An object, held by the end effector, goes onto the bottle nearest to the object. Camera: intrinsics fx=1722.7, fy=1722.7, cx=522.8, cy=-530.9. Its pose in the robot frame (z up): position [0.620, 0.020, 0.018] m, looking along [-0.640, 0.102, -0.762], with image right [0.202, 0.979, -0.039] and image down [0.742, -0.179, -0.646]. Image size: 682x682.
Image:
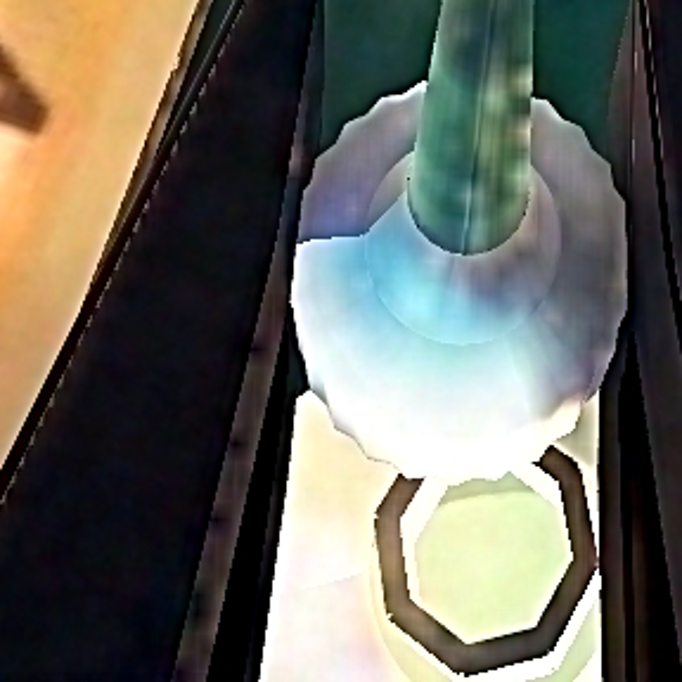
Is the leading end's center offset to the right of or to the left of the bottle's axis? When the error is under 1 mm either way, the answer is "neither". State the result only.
neither
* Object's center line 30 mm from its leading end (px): (477, 92)

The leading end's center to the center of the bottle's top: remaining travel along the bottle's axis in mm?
Hard to tell from nearly end-on: about 7 to 19 mm. A side view would help.
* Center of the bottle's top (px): (484, 540)
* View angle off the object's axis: 14 degrees
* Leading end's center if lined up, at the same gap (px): (467, 488)

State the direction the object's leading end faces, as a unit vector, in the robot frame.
[-0.03, -0.09, -1.00]

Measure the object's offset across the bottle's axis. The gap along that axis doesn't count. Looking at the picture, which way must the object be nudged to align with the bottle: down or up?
Down

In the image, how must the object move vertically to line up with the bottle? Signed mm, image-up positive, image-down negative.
-8.2 mm
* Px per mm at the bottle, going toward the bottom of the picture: 21.5
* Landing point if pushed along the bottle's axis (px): (473, 372)
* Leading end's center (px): (456, 303)

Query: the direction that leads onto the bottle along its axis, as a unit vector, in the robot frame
[0.00, 0.00, -1.00]
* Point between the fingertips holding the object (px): (473, 26)

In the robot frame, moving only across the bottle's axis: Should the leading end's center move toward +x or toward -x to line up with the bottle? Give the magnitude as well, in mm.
+x, 8.2 mm
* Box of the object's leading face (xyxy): [294, 139, 616, 487]

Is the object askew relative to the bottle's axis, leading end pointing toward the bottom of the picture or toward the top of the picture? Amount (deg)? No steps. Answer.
Up, 1 degree
